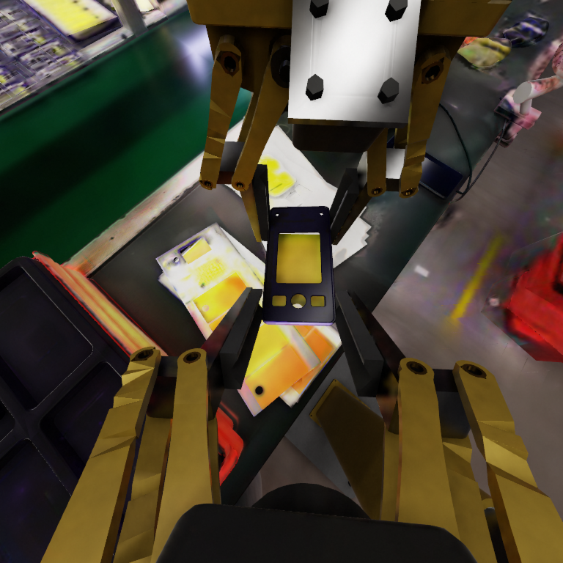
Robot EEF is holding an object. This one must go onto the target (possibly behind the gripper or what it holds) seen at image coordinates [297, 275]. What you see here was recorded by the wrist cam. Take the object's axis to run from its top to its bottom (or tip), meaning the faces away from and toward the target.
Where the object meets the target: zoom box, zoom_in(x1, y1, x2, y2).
zoom_in(190, 170, 410, 390)
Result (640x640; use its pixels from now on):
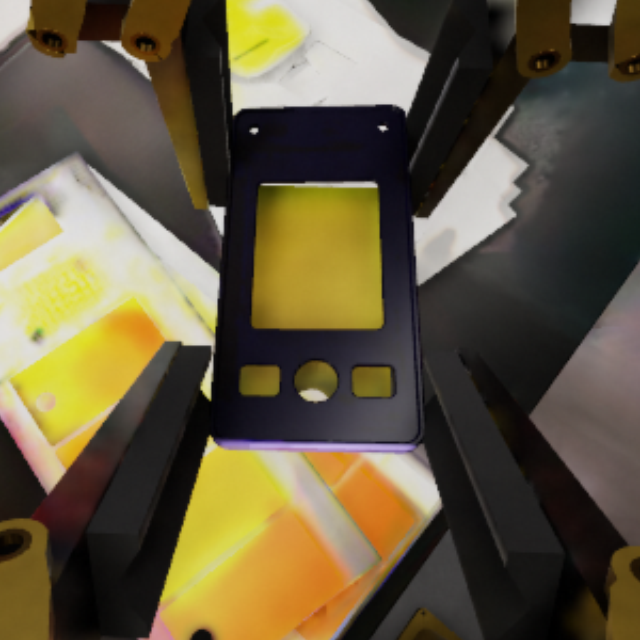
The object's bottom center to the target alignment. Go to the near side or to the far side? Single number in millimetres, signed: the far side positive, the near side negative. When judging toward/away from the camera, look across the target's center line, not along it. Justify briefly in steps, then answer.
Bottom at (316, 266), target at (312, 306)
Gap along the axis ≈ 11.6 mm
Pushed straight on, it lands at (313, 281)
Its miss has a component of 25.1 px to the far side
Scale that way ≈ 3.17 px/mm
Offset = 25.1 / 3.17 = 7.9 mm
Final answer: -7.9
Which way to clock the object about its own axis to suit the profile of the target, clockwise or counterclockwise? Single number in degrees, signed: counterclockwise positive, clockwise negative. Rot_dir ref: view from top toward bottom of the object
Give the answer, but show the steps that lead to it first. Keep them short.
Across its bottom, its midline runs from (223, 266) to (412, 266)
Matched to the target, that would run from (223, 266) to (412, 266)
So it's rolled about 0°
Final answer: 0
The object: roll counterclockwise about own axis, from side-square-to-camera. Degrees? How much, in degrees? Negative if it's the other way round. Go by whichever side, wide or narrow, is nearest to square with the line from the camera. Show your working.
Across its bottom, its midline runs from (223, 266) to (412, 266)
Square to the camera, that would run from (223, 265) to (412, 267)
So it's rolled about 1° counterclockwise
Final answer: 1
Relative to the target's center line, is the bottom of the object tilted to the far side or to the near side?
near side
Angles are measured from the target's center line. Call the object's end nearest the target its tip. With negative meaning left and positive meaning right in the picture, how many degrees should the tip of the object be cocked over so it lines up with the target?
-6°
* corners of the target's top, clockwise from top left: (240, 183), (386, 188), (394, 447), (228, 442)
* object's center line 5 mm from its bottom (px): (317, 257)
